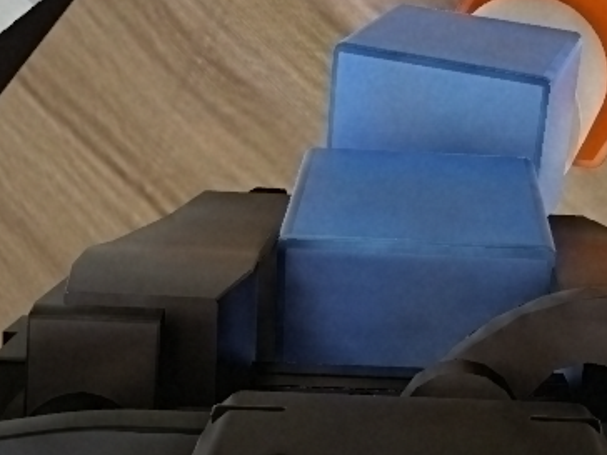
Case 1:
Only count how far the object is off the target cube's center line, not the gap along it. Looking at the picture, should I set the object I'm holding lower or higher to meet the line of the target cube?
higher

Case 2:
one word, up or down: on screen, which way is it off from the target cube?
down

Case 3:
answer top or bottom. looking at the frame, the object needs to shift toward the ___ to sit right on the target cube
top

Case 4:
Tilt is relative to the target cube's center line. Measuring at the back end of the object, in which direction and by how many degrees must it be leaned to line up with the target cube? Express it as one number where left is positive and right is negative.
+15°

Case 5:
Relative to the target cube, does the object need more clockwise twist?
Yes.
